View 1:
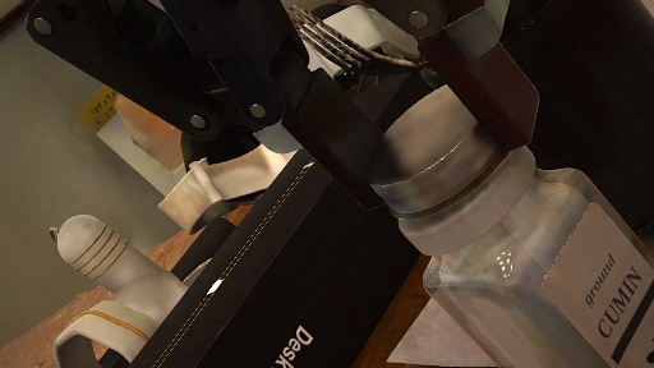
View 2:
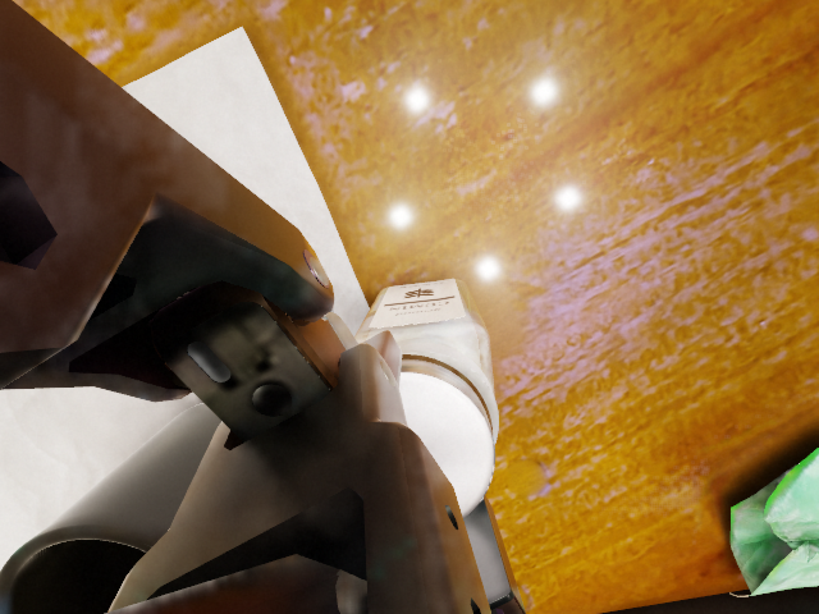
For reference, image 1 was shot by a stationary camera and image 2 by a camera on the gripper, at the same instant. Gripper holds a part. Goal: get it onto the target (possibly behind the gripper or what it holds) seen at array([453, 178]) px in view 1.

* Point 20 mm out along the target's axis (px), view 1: [406, 125]
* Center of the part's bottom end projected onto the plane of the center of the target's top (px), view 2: [408, 430]
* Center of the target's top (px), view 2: [422, 425]
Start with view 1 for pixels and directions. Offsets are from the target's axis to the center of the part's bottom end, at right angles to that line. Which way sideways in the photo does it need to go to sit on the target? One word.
left
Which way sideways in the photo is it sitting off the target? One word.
right
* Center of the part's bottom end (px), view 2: [407, 435]
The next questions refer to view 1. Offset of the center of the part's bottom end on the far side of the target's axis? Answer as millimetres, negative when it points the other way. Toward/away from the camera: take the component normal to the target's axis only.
+3.1
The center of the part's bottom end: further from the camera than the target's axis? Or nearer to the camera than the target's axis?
Further
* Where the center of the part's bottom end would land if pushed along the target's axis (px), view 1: [458, 168]
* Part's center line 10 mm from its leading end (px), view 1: [431, 136]
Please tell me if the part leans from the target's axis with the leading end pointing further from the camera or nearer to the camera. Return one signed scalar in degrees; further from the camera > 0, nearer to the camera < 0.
+4
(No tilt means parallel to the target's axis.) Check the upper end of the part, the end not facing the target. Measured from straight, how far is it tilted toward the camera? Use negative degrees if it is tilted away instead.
4°
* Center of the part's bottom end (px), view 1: [453, 162]
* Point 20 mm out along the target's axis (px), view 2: [421, 469]
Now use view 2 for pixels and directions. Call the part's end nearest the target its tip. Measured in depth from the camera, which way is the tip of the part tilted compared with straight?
Away from the camera
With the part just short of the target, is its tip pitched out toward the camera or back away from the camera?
Back away from the camera
